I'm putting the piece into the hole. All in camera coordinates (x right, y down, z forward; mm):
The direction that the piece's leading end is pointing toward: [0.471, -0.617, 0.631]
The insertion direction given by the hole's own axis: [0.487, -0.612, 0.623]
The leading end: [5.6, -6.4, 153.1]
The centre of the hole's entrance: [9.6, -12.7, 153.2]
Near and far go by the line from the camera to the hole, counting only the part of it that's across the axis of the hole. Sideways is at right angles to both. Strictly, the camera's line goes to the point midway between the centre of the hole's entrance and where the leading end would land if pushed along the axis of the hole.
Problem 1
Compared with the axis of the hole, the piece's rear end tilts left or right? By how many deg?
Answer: Right, 1°
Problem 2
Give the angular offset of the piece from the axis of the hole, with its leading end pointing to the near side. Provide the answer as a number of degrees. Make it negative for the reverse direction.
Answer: -1
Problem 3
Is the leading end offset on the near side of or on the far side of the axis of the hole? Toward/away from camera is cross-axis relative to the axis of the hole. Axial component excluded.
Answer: Far side
